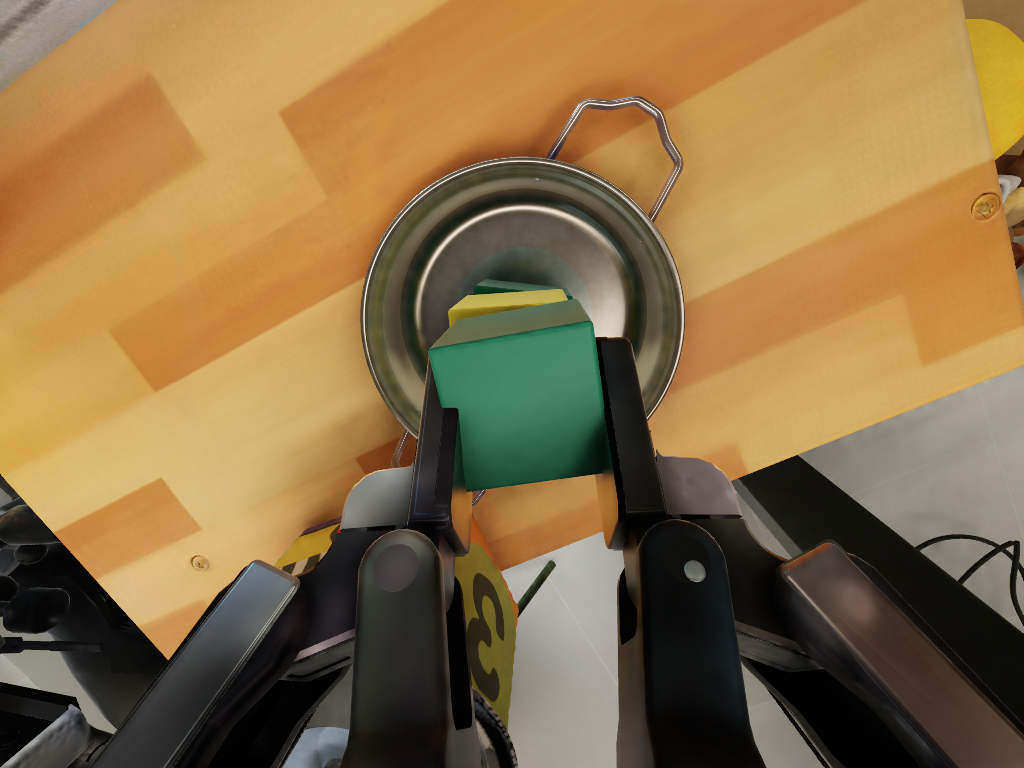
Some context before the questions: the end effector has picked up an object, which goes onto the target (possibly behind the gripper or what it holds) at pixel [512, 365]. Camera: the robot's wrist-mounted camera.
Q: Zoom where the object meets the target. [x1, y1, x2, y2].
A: [400, 270, 700, 570]
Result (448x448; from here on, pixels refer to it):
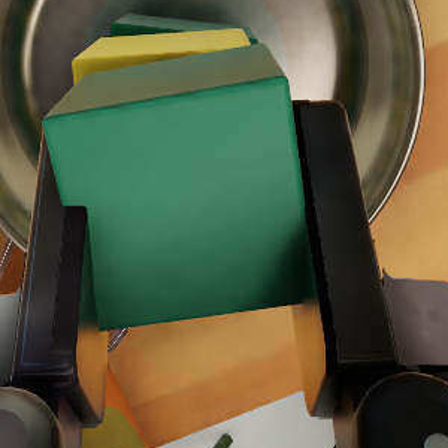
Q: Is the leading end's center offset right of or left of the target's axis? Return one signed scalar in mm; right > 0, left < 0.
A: 3
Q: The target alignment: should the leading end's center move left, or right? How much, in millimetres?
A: left, 3 mm
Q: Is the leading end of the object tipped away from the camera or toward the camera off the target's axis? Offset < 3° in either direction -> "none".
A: none
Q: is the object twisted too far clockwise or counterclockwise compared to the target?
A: counterclockwise
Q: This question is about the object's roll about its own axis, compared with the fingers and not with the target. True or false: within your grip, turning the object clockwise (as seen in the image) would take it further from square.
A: False
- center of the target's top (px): [168, 142]
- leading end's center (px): [188, 147]
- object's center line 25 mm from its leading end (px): [184, 201]
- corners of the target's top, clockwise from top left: [69, 58], [255, 46], [261, 221], [89, 230]
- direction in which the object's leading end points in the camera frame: [0.05, -0.31, 0.95]
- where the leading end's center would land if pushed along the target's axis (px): [188, 145]
